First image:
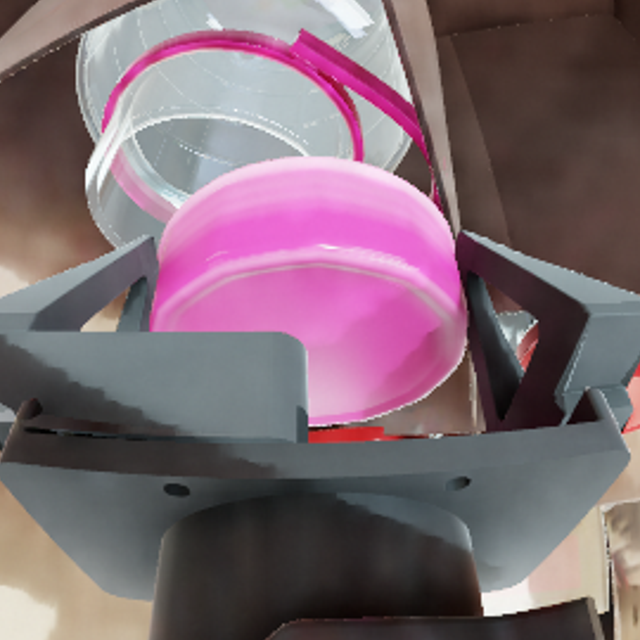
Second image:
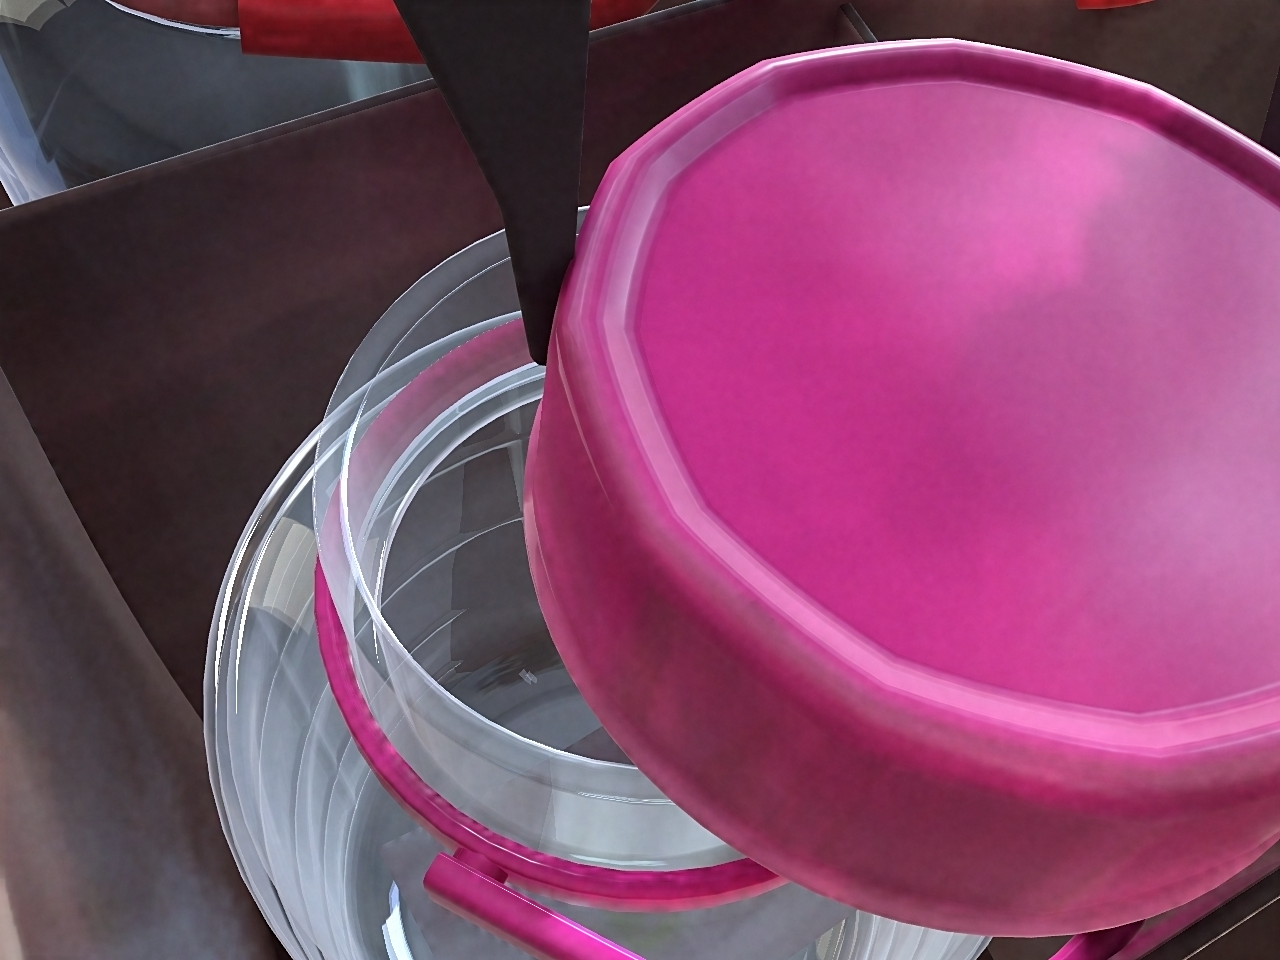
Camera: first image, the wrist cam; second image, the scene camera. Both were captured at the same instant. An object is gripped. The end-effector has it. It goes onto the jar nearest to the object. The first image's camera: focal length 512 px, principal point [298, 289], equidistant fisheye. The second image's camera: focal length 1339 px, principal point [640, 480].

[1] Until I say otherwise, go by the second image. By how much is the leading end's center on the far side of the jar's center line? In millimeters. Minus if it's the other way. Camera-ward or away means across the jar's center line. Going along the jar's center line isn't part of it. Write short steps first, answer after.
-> The second image: leading end at [938, 517], jar at [659, 462]
The first image: leading end at [307, 277], jar at [213, 218]
Let g be the gap along the axis, d the offset away from the second image's camera, and s the offset to the right in the second image
s ≈ 38.8 mm
In the second image it looks -3.0 mm out along the axis: 0.5 g + 0.85 d - 0.17 s = -3.0
In the first image it looks 12.8 mm out along the axis: 0.76 g - 0.65 d + 0.07 s = 12.8
Solving: g = 11.2 mm, d = -2.4 mm
=> -2.4

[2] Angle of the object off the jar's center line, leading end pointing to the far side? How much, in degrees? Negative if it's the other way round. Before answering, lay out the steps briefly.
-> If it were straight, the object would be seen about 31° from end-on
It's seen about 38° from end-on
Its tail end leans 38 - 31 = 7° to the far side, so its leading end points to the near side
=> -7

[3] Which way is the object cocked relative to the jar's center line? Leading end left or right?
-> Left
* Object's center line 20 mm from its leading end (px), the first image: [308, 321]
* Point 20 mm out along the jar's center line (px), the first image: [203, 262]
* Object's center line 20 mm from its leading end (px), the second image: [988, 427]
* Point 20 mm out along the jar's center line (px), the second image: [668, 385]
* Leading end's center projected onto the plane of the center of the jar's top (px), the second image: [919, 555]
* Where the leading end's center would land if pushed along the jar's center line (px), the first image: [309, 253]

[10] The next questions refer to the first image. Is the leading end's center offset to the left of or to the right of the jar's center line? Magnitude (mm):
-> 37.1 mm right

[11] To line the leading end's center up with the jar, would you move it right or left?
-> Left
